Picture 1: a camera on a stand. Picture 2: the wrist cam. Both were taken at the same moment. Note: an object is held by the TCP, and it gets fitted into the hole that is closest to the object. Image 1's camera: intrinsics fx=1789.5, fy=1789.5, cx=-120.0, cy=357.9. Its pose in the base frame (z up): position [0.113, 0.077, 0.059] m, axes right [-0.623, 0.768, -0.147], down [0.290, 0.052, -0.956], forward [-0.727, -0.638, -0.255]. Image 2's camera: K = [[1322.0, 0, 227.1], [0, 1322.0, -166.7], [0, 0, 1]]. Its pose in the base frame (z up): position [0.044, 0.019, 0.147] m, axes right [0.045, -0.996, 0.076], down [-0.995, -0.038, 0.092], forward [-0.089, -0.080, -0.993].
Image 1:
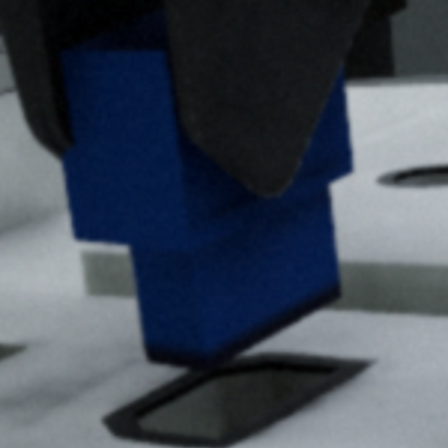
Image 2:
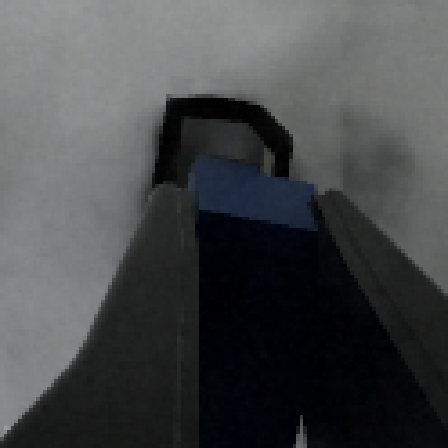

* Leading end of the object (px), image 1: (231, 326)
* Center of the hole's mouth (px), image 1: (227, 395)
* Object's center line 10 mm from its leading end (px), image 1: (215, 206)
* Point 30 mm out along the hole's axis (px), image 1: (188, 18)
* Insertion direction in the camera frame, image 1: [0.15, 0.96, 0.25]
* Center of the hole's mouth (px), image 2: (220, 207)
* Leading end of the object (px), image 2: (224, 246)
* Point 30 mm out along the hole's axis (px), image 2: (246, 346)
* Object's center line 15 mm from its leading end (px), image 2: (235, 301)
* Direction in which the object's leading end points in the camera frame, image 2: [-0.07, -0.02, 1.00]
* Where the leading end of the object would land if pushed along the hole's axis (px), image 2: (220, 225)
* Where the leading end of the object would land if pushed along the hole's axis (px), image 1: (237, 388)
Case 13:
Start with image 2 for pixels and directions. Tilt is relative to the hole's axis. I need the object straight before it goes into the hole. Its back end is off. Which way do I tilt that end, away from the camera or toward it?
Away from the camera.
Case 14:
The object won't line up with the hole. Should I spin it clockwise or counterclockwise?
Spin it 5.3° counterclockwise.
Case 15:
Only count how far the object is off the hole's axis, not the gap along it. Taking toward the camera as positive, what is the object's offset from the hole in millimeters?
-1.9 mm
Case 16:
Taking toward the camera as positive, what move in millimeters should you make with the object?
1.9 mm
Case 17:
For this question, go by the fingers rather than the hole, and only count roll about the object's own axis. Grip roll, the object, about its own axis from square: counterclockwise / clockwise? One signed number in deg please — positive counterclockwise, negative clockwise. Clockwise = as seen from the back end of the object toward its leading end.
-8.1
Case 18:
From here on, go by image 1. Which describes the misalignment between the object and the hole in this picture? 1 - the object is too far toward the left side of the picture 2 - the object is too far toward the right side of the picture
2
